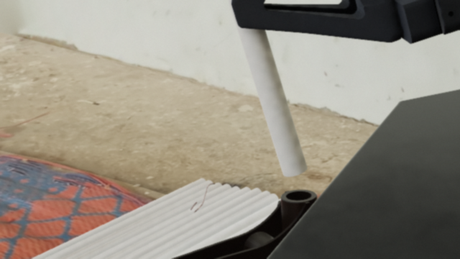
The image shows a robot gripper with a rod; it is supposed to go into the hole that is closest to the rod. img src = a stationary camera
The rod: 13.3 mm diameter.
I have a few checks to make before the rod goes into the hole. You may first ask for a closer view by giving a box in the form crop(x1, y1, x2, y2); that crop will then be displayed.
crop(220, 90, 350, 220)
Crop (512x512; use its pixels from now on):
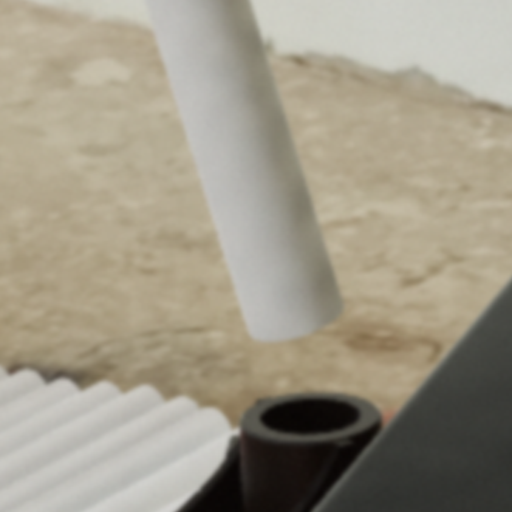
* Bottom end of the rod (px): (296, 319)
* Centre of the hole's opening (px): (310, 417)
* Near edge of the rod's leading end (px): (297, 337)
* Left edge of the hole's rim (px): (260, 420)
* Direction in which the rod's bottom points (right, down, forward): [0.30, 0.91, 0.30]
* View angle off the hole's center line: 69°

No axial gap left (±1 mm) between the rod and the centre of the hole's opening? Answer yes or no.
No
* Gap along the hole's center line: 13.0 mm
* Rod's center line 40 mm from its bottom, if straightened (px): (277, 33)
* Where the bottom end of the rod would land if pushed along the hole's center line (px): (302, 409)
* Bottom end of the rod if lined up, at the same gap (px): (304, 326)

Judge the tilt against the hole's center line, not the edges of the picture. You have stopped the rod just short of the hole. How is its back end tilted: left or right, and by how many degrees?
Left, 13°

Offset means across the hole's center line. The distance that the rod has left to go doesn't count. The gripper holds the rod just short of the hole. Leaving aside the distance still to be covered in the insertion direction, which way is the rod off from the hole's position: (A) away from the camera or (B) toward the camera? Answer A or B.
A

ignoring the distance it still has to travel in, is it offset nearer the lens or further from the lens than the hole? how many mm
further from the lens, 3.0 mm

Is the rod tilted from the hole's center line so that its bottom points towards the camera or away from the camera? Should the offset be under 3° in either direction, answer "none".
none
